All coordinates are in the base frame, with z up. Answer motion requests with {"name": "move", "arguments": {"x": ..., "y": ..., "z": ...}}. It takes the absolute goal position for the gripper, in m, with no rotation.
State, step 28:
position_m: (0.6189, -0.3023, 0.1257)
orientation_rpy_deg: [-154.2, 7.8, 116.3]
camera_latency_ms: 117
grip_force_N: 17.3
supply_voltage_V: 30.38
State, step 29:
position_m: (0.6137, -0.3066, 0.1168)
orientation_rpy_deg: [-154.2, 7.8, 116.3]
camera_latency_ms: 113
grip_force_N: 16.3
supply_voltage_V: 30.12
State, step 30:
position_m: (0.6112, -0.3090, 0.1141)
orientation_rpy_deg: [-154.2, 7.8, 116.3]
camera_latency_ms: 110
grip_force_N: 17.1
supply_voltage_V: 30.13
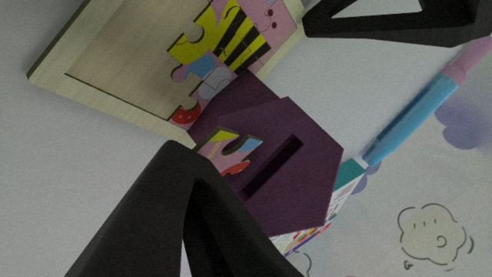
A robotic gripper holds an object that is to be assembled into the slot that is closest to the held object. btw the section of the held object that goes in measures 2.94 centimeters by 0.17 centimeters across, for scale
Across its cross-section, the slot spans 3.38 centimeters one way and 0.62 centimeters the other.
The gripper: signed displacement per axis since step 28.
(-0.0077, -0.0067, -0.0116)

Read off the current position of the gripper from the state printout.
(0.6112, -0.3090, 0.1141)
